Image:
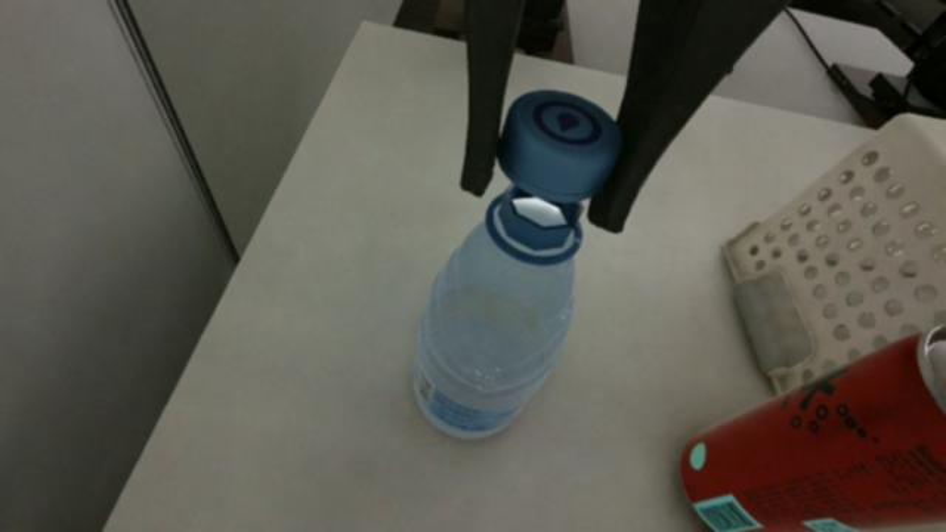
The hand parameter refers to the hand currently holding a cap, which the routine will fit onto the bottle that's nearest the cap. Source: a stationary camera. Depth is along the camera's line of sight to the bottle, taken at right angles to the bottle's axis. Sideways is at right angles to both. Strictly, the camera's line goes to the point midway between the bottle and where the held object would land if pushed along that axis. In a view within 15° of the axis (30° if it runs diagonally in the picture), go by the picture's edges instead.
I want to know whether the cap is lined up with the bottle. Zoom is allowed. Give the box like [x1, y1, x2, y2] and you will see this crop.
[400, 60, 620, 280]
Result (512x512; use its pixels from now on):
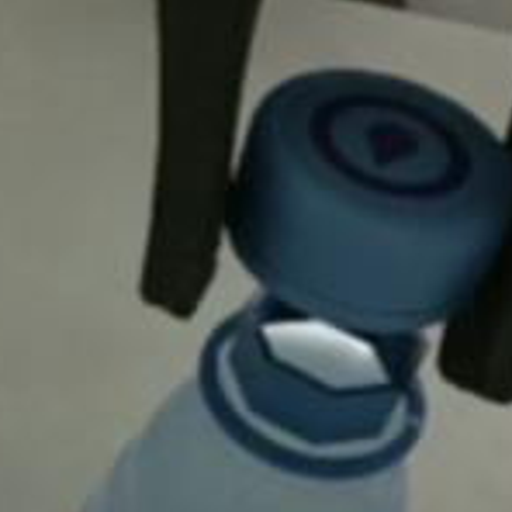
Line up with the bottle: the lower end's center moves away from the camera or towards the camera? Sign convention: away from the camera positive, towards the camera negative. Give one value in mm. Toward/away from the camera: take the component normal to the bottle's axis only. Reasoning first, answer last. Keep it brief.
Lower end at (351, 238), bottle at (337, 325)
Gap along the axis ≈ 15.0 mm
Pushed straight on, it lands at (315, 327)
Its miss has a component of 9.7 px towards the camera
Scale that way ≈ 5.13 px/mm
Offset = 9.7 / 5.13 = 1.9 mm
Answer: 1.9
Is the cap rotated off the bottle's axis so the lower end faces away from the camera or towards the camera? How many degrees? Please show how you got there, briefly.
Lower end at (351, 238)
10 mm back along its center line: (379, 169)
If it were straight, that would be at (379, 169)
The difference has a component of 0.0 px away from the camera
At about 5.18 px/mm, that's 0.0 / 5.18 = 0.0 mm
Its tail end leans asin(0.0 / 10) = 0° that way
Answer: 0 degrees
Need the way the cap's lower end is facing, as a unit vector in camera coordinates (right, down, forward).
[-0.17, 0.58, 0.79]
